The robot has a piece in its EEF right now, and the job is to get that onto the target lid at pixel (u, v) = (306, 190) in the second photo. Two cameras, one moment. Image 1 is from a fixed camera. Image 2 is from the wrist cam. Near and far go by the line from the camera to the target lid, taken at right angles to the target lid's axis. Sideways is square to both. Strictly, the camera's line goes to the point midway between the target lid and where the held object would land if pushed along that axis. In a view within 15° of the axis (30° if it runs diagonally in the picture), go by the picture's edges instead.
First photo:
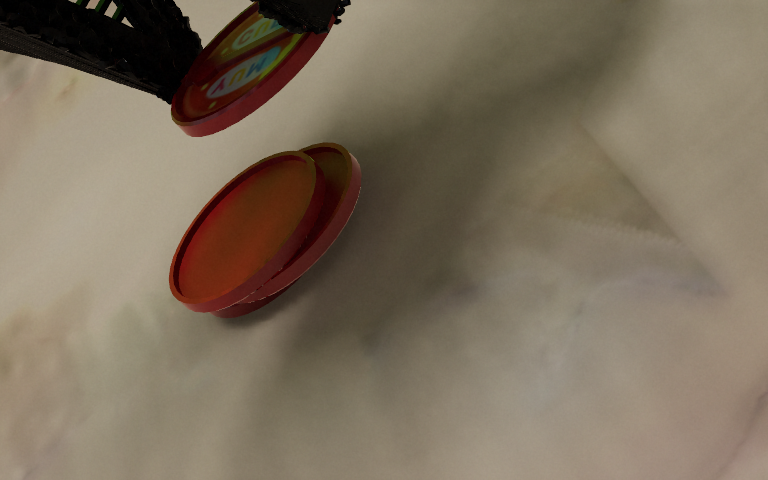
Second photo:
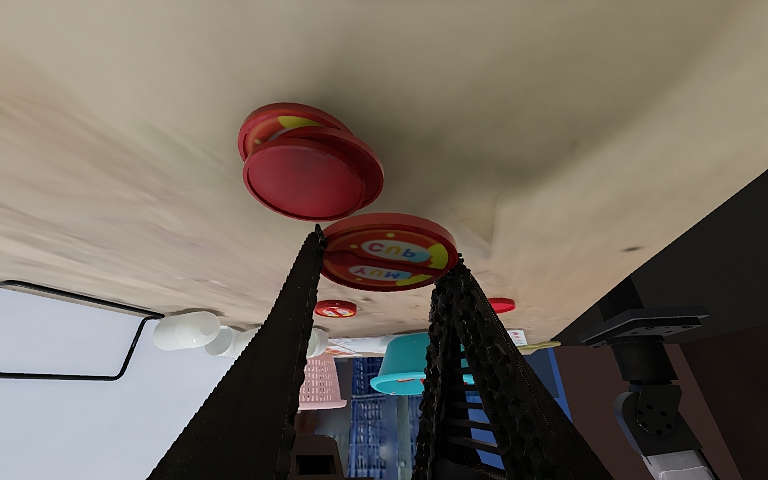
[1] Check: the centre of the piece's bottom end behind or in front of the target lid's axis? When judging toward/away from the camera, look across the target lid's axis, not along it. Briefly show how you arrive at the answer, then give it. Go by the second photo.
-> The second photo: leading end at x=384, y=255, target lid at x=306, y=190
The first photo: leading end at x=258, y=60, target lid at x=241, y=225
Let g be the gap along the axis, d the offset away from the second photo's camera, and s the offset to the right in the second photo
s ≈ 32.4 mm
In the second photo it looks 16.5 mm out along the axis: 0.8 g + 0.59 d - 0.1 s = 16.5
In the first photo it looks 23.9 mm out along the axis: 0.9 g - 0.34 d - 0.28 s = 23.9
Solving: g = 32.6 mm, d = -10.7 mm
=> in front

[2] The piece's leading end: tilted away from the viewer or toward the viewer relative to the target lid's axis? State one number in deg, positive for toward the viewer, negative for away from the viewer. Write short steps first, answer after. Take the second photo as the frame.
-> If it were straight, the piece would be seen about 65° from end-on
It's seen about 61° from end-on
Its tail end leans 65 - 61 = 4° toward the viewer, so its leading end points away from the viewer
=> -4
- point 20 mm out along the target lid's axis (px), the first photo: x=188, y=176
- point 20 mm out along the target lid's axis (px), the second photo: x=299, y=231
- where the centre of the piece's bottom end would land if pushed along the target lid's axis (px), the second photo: x=385, y=183
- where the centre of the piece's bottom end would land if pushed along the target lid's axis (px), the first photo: x=343, y=146

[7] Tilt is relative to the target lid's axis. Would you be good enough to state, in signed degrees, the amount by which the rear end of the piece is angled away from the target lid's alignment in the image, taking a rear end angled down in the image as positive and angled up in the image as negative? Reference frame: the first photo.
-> -2°

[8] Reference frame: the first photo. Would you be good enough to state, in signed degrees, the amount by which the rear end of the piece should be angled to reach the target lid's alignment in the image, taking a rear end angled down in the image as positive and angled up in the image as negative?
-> +2°
